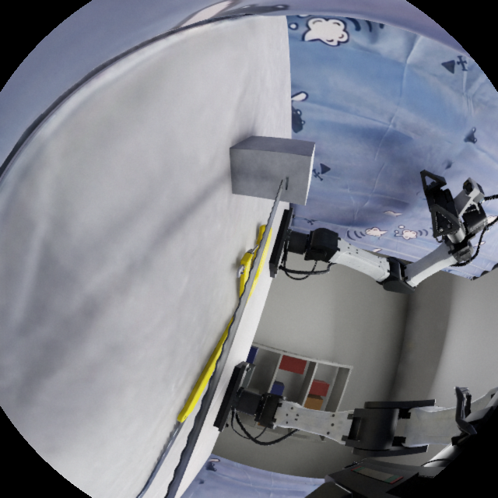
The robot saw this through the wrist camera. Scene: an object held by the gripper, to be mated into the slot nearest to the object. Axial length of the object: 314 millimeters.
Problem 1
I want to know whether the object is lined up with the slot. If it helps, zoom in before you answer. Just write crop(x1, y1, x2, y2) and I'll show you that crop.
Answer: crop(220, 140, 320, 240)
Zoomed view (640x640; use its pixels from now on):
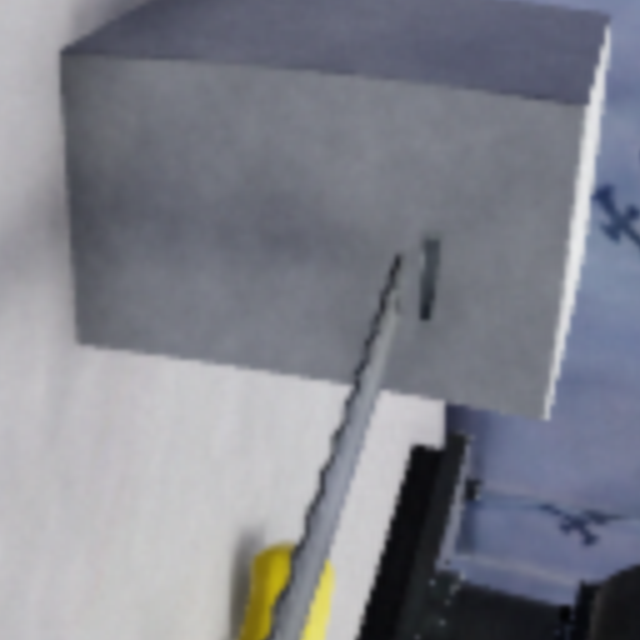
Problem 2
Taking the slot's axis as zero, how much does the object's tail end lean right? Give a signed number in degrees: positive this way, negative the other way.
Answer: 4
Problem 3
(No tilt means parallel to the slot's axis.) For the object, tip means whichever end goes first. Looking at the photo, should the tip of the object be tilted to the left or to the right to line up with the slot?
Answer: To the right.
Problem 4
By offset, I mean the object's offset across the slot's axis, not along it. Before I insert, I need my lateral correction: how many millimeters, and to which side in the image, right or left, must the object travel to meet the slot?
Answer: 3 mm, right
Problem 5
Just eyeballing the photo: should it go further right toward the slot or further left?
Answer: It should go further right.
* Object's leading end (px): (403,277)
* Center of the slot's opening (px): (427,279)
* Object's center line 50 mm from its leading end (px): (335,486)
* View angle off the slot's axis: 25°
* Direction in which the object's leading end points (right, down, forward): [0.27, -0.66, 0.70]
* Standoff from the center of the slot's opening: 2 mm
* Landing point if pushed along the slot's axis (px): (406,271)
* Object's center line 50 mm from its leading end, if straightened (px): (299,477)
